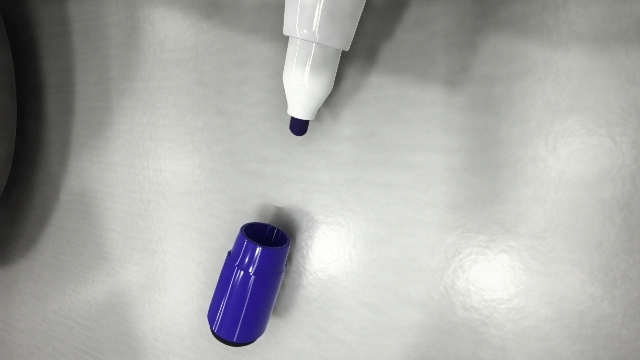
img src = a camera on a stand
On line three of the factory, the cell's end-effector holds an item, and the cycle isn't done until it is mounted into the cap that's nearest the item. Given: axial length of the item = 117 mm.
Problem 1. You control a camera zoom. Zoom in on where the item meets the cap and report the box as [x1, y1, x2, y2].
[110, 0, 470, 360]
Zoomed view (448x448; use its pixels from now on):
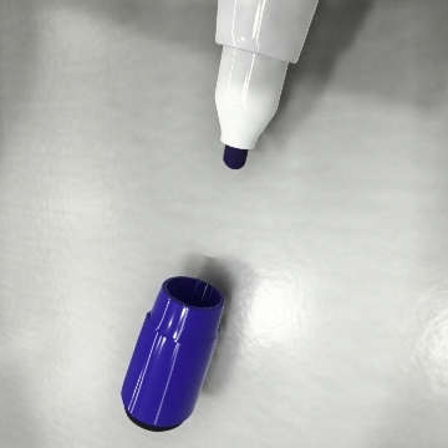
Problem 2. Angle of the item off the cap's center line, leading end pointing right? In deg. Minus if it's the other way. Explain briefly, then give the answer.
Leading end at (233, 167)
20 mm back along its center line: (254, 63)
If it were straight, that would be at (266, 67)
The difference has a component of 11.6 px left
At about 5.47 px/mm, that's 11.6 / 5.47 = 2.1 mm
Its rear end leans asin(2.1 / 20) = 6° that way, so its leading end points right
So: 6
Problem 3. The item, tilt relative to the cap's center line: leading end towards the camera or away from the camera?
Away
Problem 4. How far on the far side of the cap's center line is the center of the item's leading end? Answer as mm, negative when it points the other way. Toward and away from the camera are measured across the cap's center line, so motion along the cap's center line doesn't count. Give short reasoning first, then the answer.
Leading end at (233, 167), cap at (194, 291)
Gap along the axis ≈ 29.5 mm
Pushed straight in, it lands at (191, 294)
Its miss has a component of 3.3 px towards the camera
Scale that way ≈ 2.1 px/mm
Offset = 3.3 / 2.1 = 1.6 mm
So: -1.6
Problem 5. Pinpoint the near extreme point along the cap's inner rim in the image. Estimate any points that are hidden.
(190, 305)
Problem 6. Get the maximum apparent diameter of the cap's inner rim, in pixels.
56 px
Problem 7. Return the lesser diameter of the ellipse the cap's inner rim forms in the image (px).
26 px
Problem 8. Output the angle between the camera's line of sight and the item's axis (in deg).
73°
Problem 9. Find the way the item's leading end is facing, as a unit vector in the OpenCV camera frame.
[-0.23, 0.89, 0.41]
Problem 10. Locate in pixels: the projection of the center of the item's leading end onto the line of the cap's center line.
(235, 167)
